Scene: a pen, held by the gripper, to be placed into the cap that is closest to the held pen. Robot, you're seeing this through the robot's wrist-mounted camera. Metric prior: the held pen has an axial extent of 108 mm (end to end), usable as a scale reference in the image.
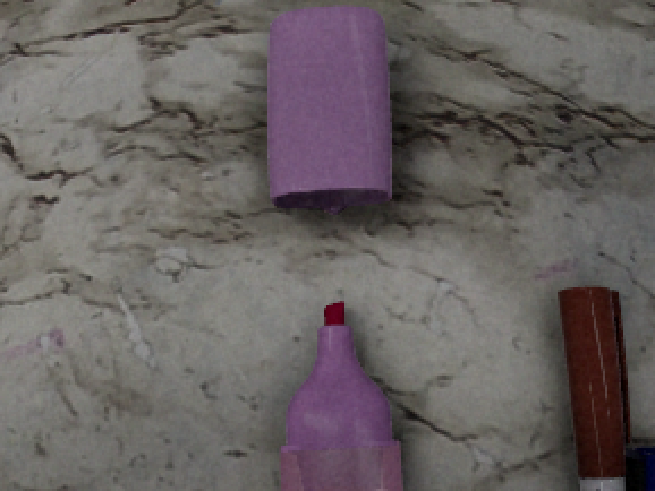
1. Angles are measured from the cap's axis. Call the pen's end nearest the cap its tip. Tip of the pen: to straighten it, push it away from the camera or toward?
Toward

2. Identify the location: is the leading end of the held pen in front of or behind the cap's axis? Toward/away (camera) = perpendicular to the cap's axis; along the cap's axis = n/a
behind

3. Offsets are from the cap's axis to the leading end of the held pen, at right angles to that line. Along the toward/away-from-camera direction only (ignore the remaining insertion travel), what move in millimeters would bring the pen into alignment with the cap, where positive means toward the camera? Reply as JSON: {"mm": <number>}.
{"mm": 6.3}
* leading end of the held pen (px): (334, 301)
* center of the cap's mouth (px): (331, 198)
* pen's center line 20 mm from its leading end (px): (337, 394)
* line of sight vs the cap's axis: 75 degrees
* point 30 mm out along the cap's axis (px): (336, 341)
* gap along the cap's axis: 21.1 mm
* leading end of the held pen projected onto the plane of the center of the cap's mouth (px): (330, 206)
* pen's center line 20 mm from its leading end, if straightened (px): (338, 394)
